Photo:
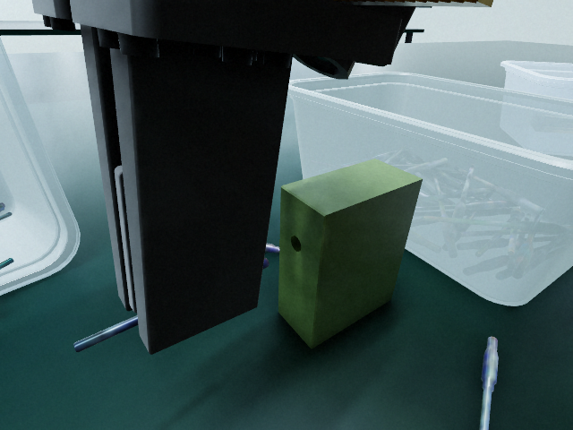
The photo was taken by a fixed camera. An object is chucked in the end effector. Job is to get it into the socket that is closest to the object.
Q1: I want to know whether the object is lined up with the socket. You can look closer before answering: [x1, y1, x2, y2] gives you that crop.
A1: [240, 190, 340, 290]
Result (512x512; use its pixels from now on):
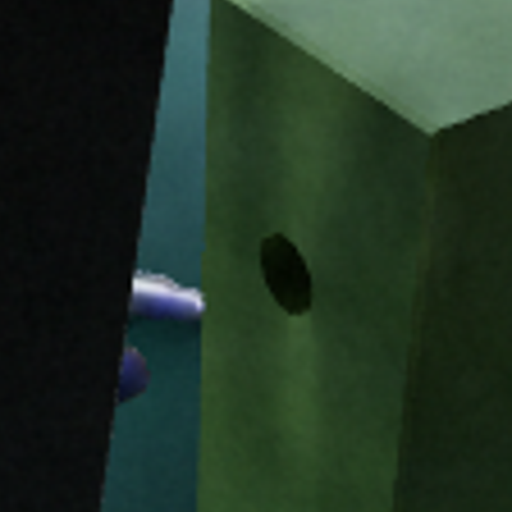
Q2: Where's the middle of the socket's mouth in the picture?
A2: (285, 274)
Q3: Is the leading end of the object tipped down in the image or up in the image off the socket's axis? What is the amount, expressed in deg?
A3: Up, 1°
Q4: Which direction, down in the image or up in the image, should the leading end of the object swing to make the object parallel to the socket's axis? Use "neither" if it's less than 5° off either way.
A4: neither
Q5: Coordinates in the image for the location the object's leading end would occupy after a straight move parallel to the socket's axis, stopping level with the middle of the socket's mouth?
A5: (290, 303)
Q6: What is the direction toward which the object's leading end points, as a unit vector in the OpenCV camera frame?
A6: [0.77, -0.28, 0.57]
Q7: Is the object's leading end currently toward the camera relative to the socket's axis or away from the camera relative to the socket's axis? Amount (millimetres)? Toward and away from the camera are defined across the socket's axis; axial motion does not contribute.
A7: Away, 1 mm
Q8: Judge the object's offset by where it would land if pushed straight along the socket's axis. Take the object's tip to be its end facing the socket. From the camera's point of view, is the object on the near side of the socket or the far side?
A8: The far side.
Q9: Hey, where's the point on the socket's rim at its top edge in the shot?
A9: (268, 233)
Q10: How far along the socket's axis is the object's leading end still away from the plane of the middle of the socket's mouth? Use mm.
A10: 11 mm
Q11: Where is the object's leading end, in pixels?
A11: (137, 367)
